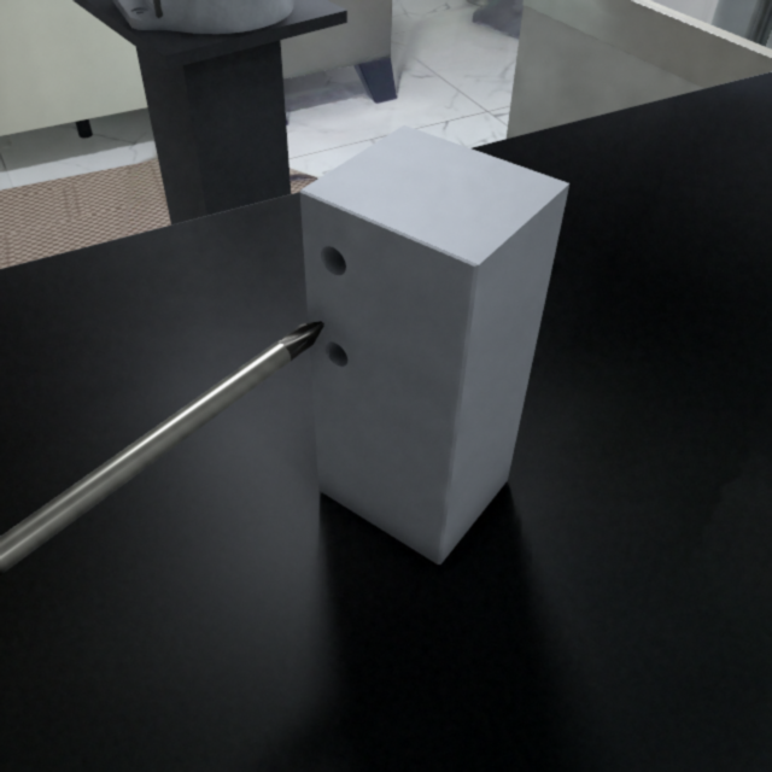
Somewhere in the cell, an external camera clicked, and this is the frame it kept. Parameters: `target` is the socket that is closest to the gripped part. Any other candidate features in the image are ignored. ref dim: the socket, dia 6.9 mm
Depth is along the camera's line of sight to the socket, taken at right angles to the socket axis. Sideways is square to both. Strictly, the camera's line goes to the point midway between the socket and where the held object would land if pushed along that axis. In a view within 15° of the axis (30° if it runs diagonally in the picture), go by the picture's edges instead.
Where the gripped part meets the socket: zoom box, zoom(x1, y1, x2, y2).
zoom(230, 250, 380, 400)
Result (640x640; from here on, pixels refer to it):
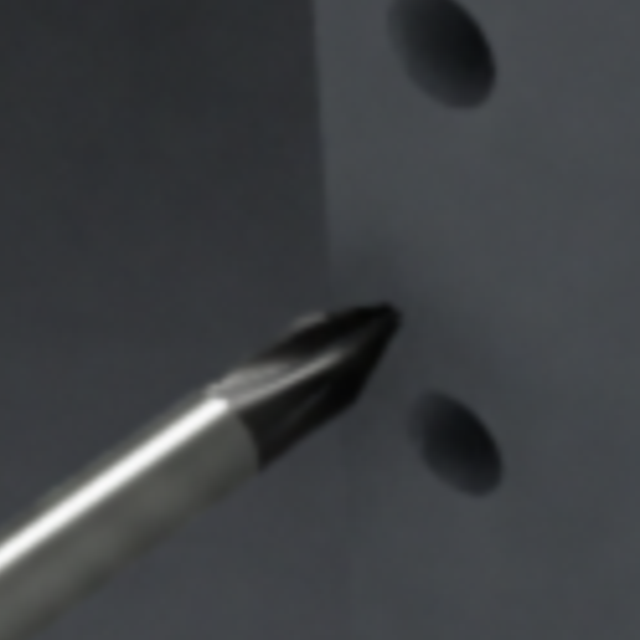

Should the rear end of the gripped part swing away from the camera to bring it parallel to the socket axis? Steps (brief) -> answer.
If it were straight, the gripped part would be seen about 55° from end-on
It's seen about 57° from end-on
Its rear end leans 57 - 55 = 2° away from the camera, so its leading end points toward the camera
Answer: No

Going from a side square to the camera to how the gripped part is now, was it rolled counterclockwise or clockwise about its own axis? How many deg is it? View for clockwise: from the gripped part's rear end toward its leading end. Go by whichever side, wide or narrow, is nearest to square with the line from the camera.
Counterclockwise, 35 degrees

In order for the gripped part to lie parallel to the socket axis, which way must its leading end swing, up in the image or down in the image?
Up

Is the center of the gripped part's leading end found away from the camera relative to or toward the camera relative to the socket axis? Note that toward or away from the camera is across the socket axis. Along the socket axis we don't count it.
Toward

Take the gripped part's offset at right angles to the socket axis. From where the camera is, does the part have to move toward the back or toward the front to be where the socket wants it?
back

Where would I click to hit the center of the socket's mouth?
(453, 443)

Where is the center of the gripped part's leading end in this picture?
(393, 314)

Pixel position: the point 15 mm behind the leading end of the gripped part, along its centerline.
(192, 456)

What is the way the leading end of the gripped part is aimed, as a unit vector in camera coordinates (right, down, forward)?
[0.64, -0.53, 0.56]

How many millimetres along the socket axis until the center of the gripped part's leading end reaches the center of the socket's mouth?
1.0 mm

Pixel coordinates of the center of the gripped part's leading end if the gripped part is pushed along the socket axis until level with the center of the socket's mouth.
(406, 304)
